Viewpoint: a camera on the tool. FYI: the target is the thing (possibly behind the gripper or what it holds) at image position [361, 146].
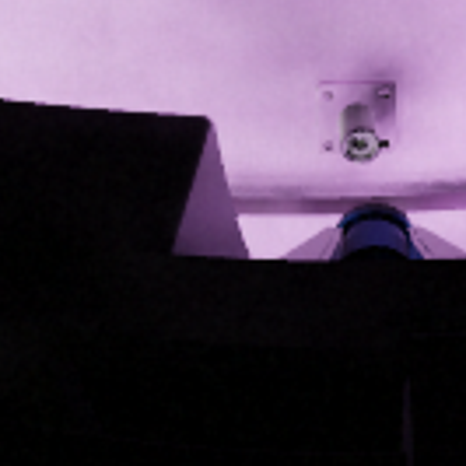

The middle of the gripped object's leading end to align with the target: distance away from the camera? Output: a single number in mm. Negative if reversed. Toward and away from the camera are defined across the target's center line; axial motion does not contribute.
-6.6
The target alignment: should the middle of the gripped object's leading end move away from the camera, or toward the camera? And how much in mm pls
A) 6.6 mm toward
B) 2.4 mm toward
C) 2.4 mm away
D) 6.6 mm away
A
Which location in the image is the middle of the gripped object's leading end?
(374, 234)
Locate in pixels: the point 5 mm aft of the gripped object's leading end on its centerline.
(374, 248)
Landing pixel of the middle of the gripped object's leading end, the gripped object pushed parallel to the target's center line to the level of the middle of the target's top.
(365, 174)
